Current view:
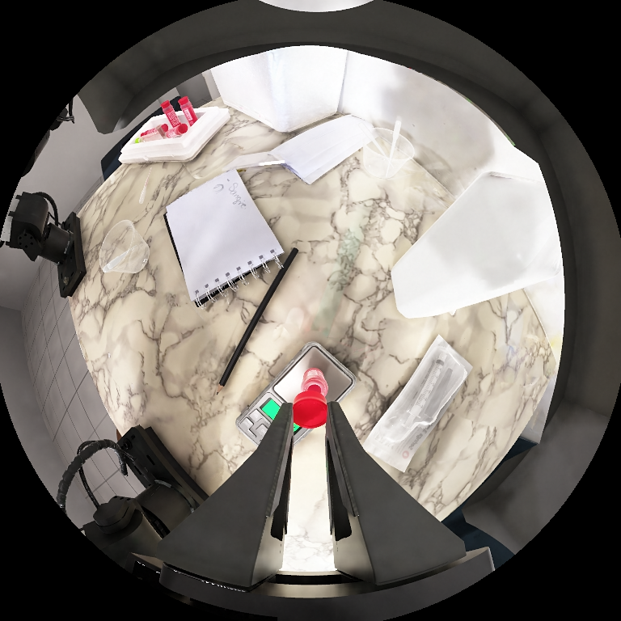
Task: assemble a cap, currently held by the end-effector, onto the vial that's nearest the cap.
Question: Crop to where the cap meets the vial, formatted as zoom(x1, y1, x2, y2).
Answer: zoom(260, 340, 360, 440)
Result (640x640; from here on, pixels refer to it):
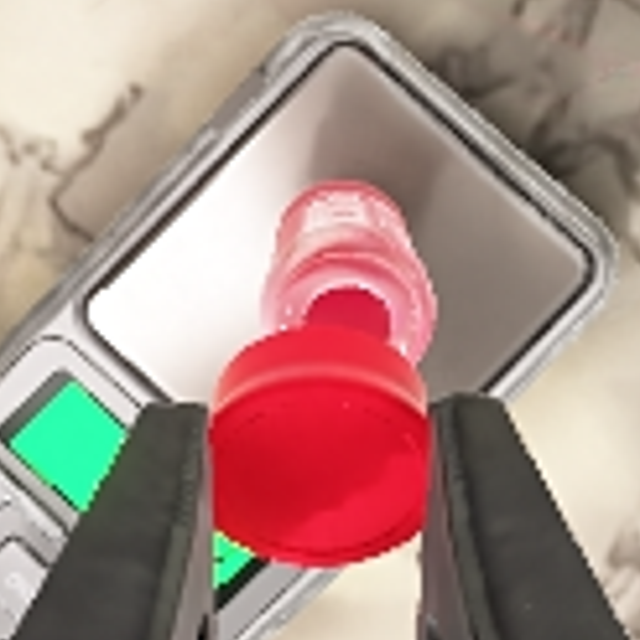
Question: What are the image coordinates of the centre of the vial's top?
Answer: [348, 331]
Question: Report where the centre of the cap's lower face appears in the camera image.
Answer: [319, 407]
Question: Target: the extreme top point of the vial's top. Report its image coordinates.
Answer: [348, 255]
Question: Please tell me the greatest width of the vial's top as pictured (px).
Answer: 157
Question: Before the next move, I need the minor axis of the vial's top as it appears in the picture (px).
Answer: 148
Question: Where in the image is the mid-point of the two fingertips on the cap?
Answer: [319, 447]
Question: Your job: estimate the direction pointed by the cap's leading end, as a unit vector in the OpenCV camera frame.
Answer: [0.00, -0.24, 0.97]
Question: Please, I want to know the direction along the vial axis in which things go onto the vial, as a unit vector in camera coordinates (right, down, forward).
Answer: [0.00, 0.16, 0.99]
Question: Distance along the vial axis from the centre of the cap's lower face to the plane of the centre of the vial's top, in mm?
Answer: Hard to tell from nearly end-on: roughly 31 to 47 mm. A side view would settle it.
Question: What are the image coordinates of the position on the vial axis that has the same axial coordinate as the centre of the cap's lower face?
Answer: [355, 425]
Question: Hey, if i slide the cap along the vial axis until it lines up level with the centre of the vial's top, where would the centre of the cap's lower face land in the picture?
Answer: [321, 316]
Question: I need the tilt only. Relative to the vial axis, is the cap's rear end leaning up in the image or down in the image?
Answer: Down
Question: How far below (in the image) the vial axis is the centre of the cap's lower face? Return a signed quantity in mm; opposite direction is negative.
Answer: -2
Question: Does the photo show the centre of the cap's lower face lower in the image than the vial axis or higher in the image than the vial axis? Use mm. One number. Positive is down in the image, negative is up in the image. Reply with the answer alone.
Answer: -2
